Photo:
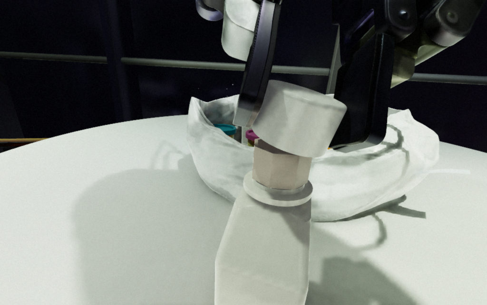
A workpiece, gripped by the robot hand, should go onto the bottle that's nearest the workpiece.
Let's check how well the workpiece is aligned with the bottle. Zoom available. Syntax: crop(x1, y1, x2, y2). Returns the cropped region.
crop(220, 60, 360, 200)
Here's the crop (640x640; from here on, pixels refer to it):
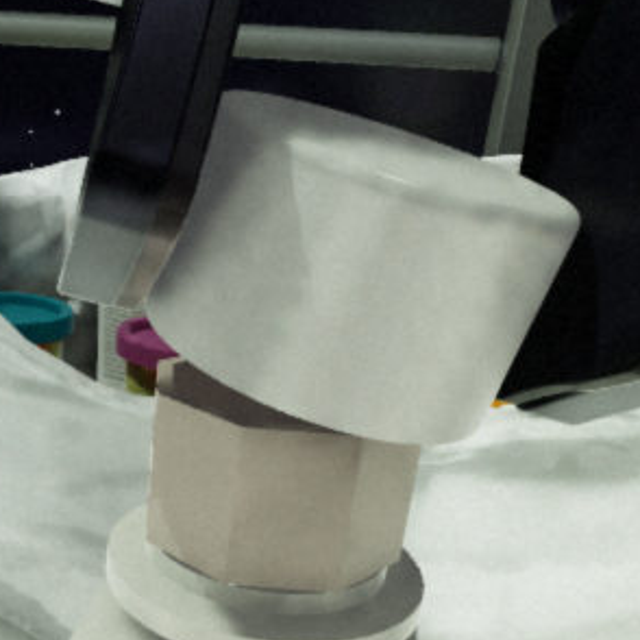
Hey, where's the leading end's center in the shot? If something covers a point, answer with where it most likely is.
[311, 350]
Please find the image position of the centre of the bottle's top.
[285, 383]
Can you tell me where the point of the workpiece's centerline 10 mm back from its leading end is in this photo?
[355, 242]
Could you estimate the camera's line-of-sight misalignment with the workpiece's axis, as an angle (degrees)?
71
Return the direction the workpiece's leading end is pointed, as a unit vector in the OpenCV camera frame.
[-0.26, 0.85, 0.45]
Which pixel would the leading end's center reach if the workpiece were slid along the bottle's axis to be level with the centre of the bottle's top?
[305, 393]
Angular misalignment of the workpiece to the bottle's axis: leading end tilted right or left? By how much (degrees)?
13° left
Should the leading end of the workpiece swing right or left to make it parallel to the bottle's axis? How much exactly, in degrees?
13° right
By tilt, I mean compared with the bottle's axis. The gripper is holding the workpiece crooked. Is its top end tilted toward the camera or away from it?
toward
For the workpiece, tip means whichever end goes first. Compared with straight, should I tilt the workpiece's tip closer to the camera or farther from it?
Closer to the camera.
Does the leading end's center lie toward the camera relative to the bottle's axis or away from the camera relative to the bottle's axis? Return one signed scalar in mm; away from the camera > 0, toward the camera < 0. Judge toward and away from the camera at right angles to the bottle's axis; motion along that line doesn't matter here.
-2.2
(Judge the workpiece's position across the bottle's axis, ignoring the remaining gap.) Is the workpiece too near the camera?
Yes
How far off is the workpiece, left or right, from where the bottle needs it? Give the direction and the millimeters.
1.9 mm right
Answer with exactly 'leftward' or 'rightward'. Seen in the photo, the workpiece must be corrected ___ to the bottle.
leftward
